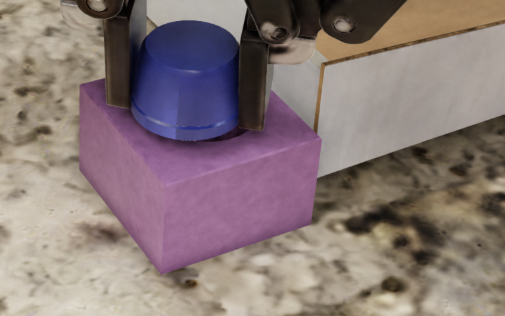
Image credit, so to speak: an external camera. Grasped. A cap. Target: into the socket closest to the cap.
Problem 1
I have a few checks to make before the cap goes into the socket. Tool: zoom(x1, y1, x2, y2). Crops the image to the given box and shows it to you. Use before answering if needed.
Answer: zoom(90, 0, 350, 260)
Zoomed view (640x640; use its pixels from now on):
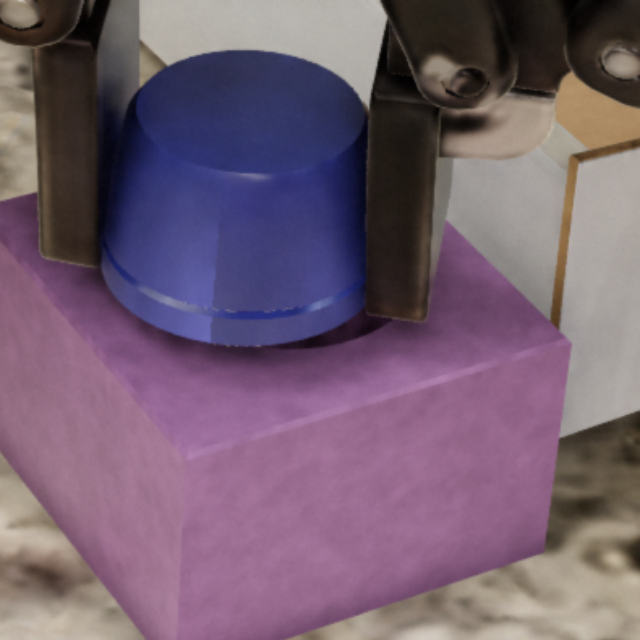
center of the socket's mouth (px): (279, 267)
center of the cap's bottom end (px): (240, 269)
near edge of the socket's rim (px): (274, 350)
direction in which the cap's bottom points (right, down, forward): [-0.07, 0.79, 0.61]

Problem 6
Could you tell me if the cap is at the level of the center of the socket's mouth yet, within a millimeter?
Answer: no
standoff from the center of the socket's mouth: 7.6 mm
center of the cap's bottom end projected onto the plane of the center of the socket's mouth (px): (237, 323)
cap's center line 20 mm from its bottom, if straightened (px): (249, 121)

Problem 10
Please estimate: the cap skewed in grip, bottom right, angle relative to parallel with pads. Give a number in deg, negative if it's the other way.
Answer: 1

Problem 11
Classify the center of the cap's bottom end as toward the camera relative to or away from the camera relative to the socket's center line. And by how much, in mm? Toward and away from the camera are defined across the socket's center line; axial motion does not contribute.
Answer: toward, 11.8 mm

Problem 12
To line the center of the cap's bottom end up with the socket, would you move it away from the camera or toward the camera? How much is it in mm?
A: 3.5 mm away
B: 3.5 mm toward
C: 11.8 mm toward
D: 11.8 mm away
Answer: D

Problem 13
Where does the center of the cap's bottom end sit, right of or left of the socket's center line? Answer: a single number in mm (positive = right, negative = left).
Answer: -4.4

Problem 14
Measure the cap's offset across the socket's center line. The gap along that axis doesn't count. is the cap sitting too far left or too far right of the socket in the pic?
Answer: too far left
